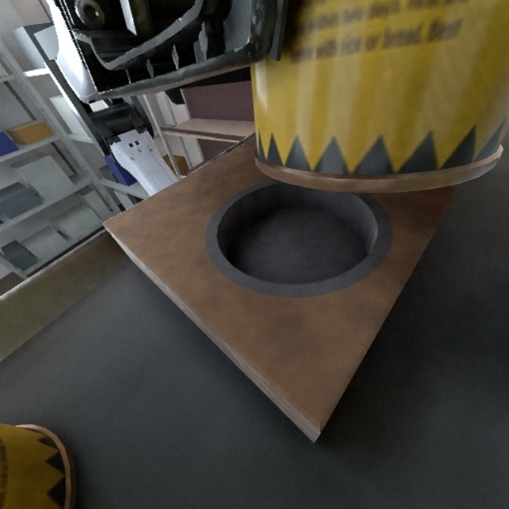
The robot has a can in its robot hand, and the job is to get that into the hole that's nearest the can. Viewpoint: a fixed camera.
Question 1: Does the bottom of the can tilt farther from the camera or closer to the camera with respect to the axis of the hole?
Closer
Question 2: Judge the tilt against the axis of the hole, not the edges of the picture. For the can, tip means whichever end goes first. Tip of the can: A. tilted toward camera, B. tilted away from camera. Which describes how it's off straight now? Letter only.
A
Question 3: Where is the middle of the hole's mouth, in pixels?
[291, 221]
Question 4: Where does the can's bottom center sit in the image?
[356, 153]
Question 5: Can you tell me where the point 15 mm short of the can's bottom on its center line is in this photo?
[368, 81]
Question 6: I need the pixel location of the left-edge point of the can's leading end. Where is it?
[258, 156]
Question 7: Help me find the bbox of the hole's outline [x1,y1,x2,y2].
[216, 181, 377, 284]
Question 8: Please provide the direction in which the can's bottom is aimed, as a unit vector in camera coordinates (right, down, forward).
[0.10, 0.79, 0.60]
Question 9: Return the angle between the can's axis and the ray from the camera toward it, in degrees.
75.9
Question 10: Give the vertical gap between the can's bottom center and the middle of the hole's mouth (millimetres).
23.2
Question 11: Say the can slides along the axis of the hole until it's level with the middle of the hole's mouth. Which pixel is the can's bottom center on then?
[344, 222]
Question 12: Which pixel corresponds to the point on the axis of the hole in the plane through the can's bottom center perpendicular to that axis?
[289, 156]
